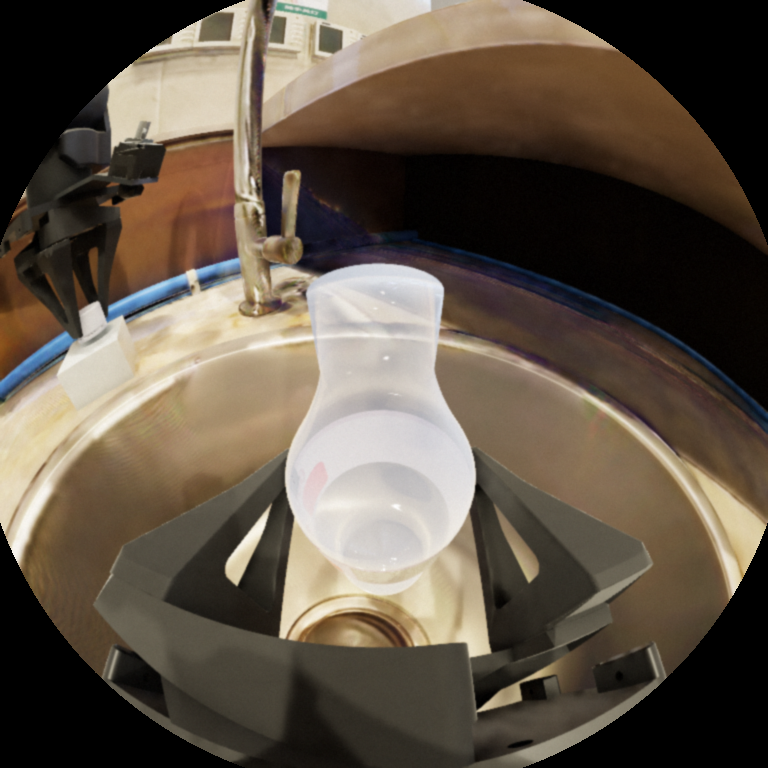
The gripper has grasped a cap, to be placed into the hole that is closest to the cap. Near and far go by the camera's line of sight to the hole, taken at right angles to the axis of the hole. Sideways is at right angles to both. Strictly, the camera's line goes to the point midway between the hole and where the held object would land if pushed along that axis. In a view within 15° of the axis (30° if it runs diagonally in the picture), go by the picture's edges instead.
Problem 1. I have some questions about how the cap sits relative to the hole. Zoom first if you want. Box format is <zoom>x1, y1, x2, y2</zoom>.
<zoom>40, 280, 140, 380</zoom>
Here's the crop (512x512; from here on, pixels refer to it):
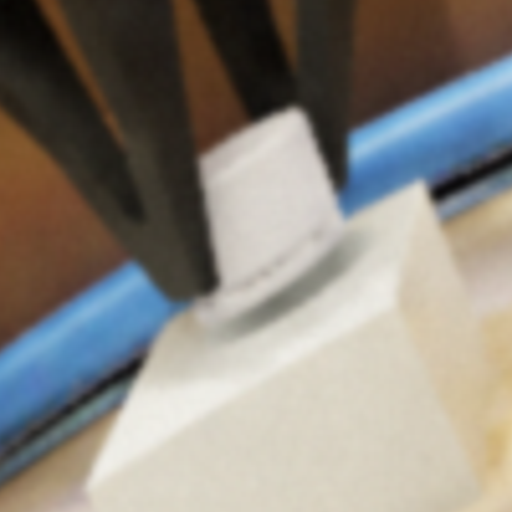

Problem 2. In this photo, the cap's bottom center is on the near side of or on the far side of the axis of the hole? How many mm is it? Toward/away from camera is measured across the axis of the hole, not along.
Can't tell exactly from this view: probably between 5.0 mm to the near side and 12.0 mm to the far side. A closer look or another angle would help.

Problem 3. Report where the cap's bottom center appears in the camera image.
(272, 272)

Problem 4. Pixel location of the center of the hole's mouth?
(289, 284)

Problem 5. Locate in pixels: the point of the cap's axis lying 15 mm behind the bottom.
(238, 190)

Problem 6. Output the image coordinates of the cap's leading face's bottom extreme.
(199, 322)

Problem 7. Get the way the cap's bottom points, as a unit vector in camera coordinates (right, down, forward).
[-0.01, 0.78, 0.63]

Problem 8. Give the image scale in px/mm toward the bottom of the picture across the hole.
5.8

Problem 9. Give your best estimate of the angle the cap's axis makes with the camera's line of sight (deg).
78.1

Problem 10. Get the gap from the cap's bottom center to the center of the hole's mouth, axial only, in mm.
2.4

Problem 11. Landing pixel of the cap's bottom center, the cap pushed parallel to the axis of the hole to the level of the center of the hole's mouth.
(277, 285)
